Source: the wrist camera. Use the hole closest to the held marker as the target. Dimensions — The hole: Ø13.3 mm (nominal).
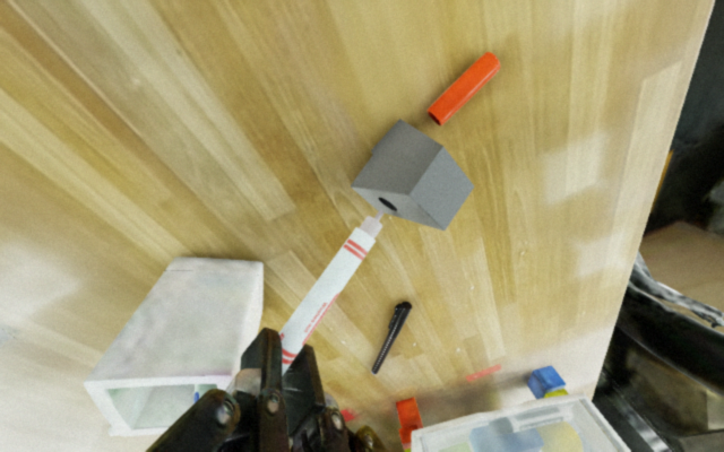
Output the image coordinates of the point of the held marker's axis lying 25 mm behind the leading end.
(358, 245)
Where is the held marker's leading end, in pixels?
(382, 210)
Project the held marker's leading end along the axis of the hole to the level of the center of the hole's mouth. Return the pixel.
(386, 204)
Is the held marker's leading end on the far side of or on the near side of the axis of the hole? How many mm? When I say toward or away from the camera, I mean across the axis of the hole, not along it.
Hard to tell from this view: probably between 6.0 mm to the near side and 6.0 mm to the far side. I'd look again from closer, or from another side.
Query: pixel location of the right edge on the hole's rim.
(397, 210)
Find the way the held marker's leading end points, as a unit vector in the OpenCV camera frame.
[0.58, -0.80, 0.15]
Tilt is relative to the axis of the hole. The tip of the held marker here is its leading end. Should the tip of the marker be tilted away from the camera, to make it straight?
No
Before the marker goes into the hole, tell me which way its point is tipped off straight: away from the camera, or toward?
Away
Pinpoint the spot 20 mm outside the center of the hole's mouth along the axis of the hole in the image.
(368, 232)
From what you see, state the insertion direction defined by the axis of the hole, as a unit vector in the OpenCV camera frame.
[0.58, -0.81, 0.10]
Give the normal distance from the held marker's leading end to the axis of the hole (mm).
3.1
